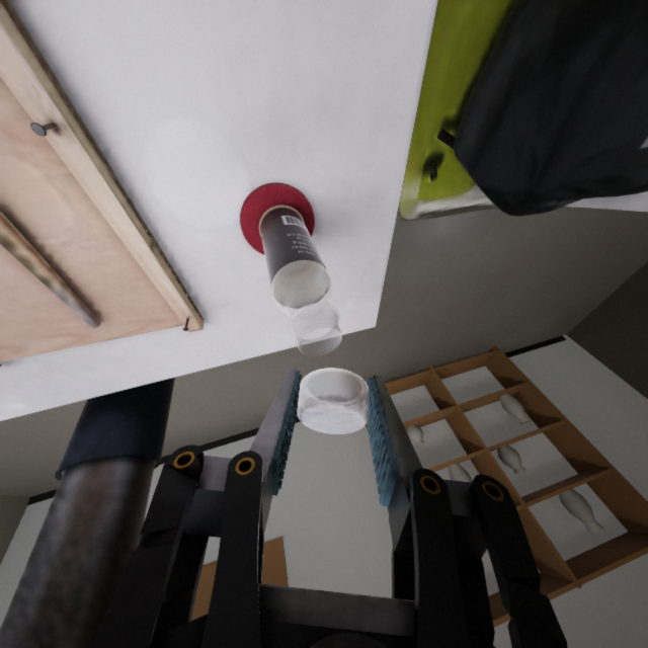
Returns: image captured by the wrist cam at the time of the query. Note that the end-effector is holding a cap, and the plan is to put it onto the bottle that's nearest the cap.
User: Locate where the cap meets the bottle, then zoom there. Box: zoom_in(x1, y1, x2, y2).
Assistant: zoom_in(240, 320, 390, 470)
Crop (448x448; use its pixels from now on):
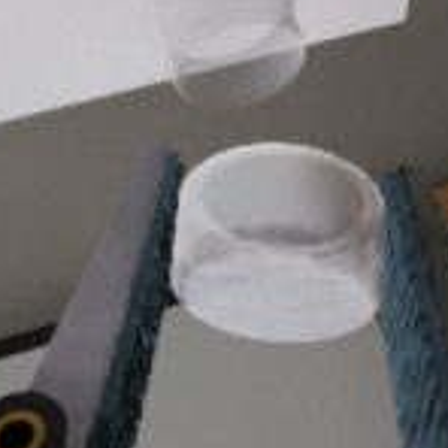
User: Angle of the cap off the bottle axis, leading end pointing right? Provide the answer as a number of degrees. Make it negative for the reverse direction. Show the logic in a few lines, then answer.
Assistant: Leading end at x=281, y=203
20 mm back along its center line: x=275, y=297
If it were straight, that would be at x=312, y=299
The difference has a component of 34.4 px left
At about 5.34 px/mm, that's 34.4 / 5.34 = 6.4 mm
Its back end leans asin(6.4 / 20) = 19° that way, so its leading end points right
So: +19
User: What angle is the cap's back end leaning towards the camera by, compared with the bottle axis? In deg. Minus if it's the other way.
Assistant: +11
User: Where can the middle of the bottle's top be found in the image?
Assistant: x=238, y=59
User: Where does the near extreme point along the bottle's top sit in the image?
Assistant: x=224, y=16
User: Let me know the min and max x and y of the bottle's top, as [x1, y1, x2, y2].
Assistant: [171, 11, 303, 101]
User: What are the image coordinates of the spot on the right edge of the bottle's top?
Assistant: x=304, y=37
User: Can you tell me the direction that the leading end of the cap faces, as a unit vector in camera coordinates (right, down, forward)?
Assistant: [0.09, -0.66, 0.75]
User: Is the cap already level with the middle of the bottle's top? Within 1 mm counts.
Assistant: No
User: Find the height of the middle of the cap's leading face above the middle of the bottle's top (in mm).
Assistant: 37.8 mm
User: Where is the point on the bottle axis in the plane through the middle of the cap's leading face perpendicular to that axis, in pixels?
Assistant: x=285, y=199
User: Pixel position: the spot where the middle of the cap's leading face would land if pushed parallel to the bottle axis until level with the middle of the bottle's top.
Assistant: x=235, y=63
